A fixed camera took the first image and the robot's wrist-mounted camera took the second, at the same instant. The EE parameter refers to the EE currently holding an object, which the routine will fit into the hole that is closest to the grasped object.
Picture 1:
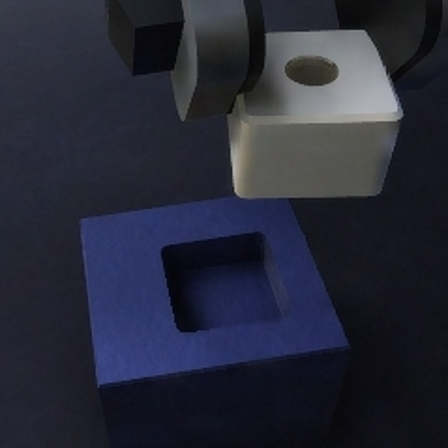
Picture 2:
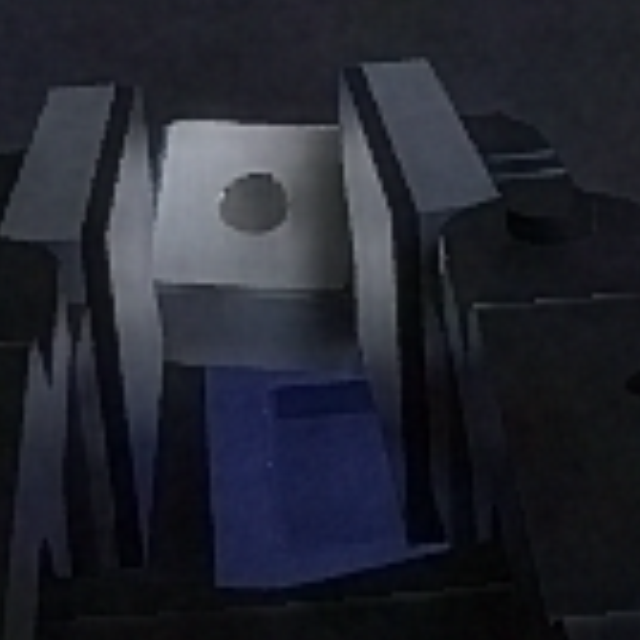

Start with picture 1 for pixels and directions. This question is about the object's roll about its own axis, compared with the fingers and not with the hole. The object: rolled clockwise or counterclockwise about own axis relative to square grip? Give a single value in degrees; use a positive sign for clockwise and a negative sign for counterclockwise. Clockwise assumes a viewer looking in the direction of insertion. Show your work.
Across its bottom, its midline runs from (230, 154) to (368, 150)
Square in the fingers, that would run from (232, 161) to (365, 143)
So it's rolled about 9° clockwise
Answer: 9
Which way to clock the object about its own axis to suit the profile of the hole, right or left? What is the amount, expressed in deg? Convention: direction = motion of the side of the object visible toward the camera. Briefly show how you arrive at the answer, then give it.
Across its bottom, its midline runs from (230, 154) to (368, 150)
Matched to the hole, that would run from (232, 161) to (365, 143)
So it's rolled about 9° left
Answer: 9° right
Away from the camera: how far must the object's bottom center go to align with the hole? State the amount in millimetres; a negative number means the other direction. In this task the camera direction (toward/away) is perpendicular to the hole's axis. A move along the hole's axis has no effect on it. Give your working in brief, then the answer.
Picture 1: bottom at (298, 152), hole at (223, 279)
Picture 2: bottom at (263, 285), hole at (359, 459)
Let g be the gap along the axis, d the offset away from picture 1's camera, and s the offset to the right in picture 1
s ≈ 8.8 mm
In picture 1 it looks 15.8 mm out along the axis: 0.63 g + 0.78 d - 0.05 s = 15.8
In picture 2 it looks 14.4 mm out along the axis: 0.43 g - 0.88 d + 0.17 s = 14.4
Solving: g = 27.4 mm, d = -1.3 mm
Answer: 1.3
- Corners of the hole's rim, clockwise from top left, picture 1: (158, 246), (264, 230), (295, 316), (177, 334)
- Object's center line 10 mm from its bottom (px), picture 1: (309, 85)
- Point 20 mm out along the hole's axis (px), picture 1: (226, 185)
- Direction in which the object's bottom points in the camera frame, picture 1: [0.06, 0.67, 0.74]
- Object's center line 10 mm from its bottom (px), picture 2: (256, 217)
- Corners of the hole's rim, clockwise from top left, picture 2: (263, 387), (438, 372), (460, 533), (276, 549)
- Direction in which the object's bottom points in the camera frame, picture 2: [0.04, 0.66, 0.75]
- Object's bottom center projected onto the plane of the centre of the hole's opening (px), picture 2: (274, 431)
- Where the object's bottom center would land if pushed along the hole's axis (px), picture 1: (281, 290)
